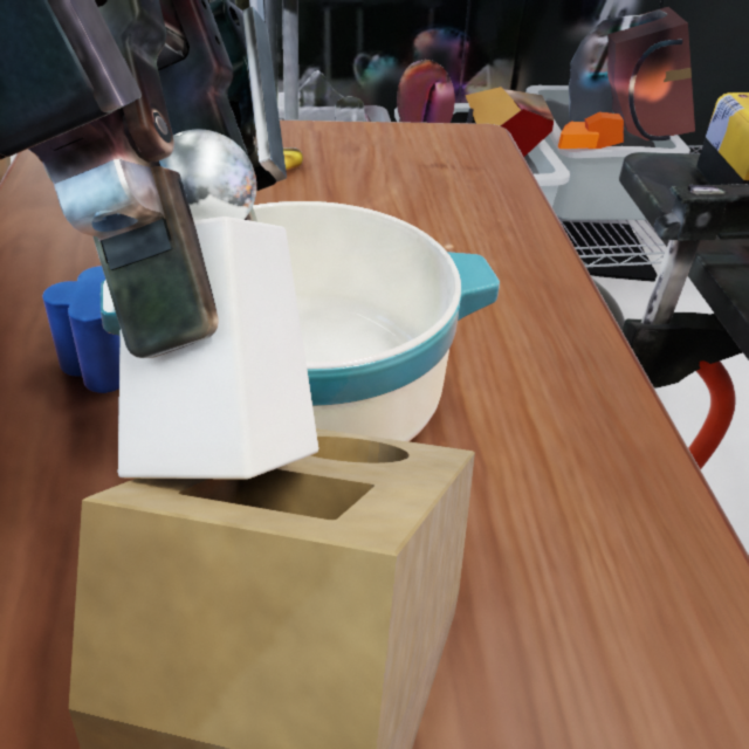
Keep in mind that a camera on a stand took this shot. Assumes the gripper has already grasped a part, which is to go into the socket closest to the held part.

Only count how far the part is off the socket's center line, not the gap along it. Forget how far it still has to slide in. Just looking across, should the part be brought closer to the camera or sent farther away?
closer

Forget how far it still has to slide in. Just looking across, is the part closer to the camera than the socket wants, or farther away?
farther away

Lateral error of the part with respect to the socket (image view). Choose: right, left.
Left

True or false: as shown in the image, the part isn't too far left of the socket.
False

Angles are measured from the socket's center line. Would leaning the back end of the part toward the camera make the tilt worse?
No

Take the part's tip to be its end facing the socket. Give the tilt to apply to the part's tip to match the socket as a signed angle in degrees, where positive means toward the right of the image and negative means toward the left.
-9°

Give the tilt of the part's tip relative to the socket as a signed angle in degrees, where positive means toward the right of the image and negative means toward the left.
+9°

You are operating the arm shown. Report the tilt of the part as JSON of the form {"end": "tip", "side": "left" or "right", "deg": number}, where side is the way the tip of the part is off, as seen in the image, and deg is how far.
{"end": "tip", "side": "right", "deg": 9}
